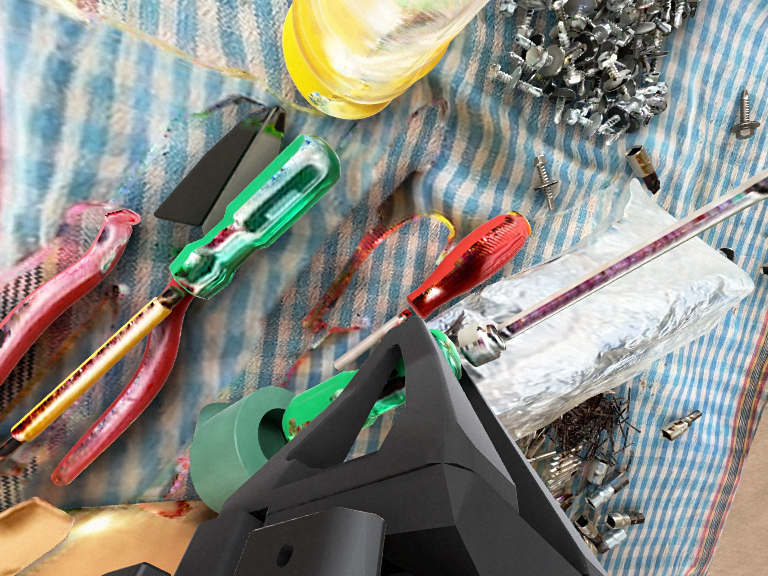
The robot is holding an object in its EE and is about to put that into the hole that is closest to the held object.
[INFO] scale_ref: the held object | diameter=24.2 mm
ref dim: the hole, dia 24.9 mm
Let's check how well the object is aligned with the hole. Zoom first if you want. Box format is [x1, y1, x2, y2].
[240, 300, 440, 500]
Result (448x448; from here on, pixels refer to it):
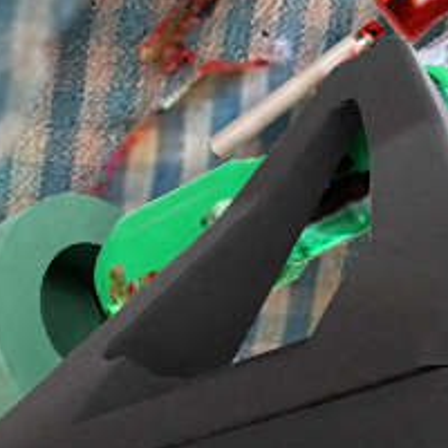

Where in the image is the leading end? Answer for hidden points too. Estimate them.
(130,287)

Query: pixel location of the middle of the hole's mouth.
(95,307)

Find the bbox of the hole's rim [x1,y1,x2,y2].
[39, 242, 146, 377]

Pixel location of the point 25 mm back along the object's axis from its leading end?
(223,238)

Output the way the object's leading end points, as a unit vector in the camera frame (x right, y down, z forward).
[-0.75, 0.50, 0.43]

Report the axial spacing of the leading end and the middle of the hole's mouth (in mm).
4.2

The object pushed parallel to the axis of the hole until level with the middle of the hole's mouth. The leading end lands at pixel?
(115,295)

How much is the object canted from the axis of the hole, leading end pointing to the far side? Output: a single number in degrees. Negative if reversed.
1

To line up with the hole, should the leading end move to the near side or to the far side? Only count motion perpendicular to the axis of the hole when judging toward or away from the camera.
Near side
